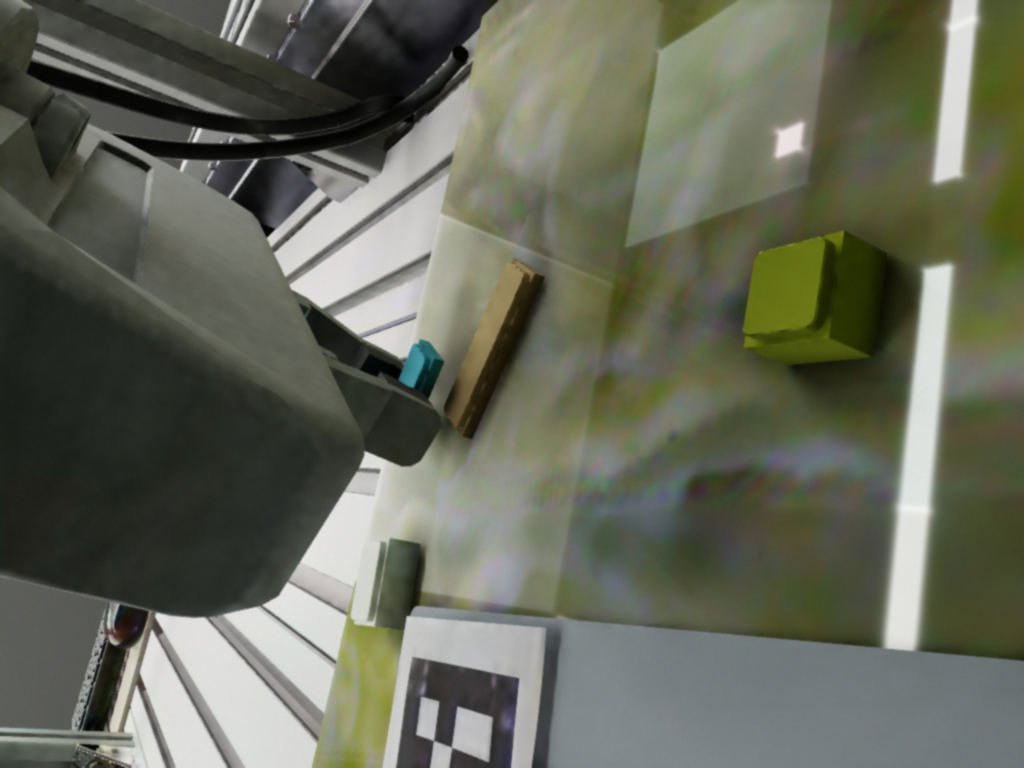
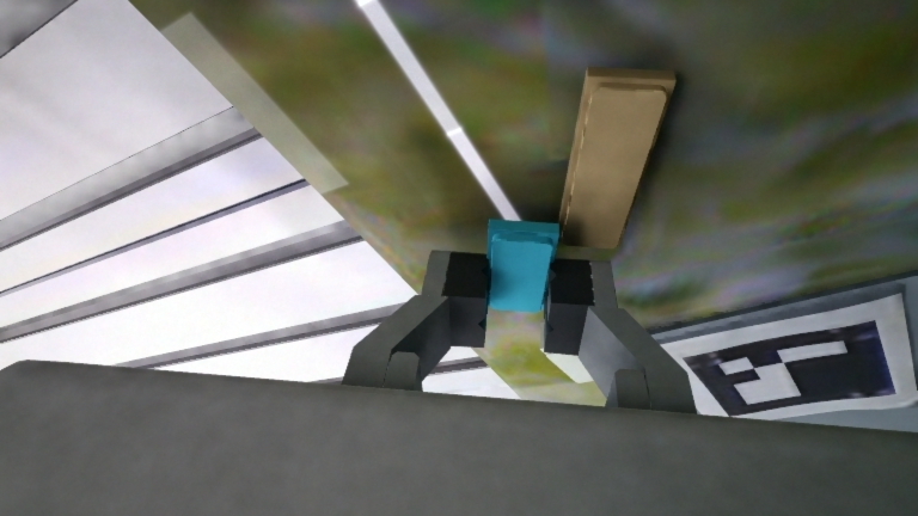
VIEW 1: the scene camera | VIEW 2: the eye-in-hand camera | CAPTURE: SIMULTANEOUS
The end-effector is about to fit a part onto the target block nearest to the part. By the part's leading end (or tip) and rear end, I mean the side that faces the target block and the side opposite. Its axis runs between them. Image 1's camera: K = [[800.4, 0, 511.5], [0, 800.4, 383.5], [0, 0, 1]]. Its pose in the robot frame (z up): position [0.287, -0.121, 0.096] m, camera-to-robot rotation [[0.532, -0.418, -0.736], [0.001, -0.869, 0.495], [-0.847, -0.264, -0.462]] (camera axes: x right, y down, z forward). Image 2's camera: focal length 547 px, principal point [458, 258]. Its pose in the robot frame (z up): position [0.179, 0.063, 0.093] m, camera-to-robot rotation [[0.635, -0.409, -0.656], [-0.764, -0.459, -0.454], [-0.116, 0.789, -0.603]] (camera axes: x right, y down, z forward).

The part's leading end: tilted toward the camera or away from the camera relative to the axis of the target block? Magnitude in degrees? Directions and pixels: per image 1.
0°

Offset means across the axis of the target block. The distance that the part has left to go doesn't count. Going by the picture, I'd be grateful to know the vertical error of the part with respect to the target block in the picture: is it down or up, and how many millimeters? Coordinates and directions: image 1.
Down, 20.1 mm

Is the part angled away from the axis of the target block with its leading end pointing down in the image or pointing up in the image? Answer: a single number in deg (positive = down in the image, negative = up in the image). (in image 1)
-1

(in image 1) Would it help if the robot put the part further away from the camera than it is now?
No

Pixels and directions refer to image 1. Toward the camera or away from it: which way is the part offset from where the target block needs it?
Away

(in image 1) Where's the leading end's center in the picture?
[416, 400]

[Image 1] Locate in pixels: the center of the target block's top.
[481, 344]

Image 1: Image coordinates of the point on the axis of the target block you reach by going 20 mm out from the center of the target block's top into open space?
[414, 322]

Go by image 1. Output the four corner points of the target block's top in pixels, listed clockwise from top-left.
[506, 259], [525, 272], [456, 430], [441, 409]

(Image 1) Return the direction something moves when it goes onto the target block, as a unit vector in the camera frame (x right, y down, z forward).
[0.85, 0.26, 0.46]

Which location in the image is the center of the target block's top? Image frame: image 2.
[606, 181]

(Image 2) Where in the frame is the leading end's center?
[519, 262]

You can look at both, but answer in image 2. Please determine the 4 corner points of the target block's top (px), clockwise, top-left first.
[591, 87], [670, 91], [617, 250], [560, 246]

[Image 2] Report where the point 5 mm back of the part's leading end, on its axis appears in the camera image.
[518, 279]

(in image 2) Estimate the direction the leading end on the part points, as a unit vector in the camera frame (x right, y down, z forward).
[0.10, -0.80, 0.60]

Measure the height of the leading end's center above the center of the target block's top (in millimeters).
4.1 mm

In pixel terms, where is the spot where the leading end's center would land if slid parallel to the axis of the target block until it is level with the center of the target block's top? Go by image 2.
[519, 249]

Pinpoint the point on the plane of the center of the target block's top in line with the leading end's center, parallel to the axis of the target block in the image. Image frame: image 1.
[429, 403]
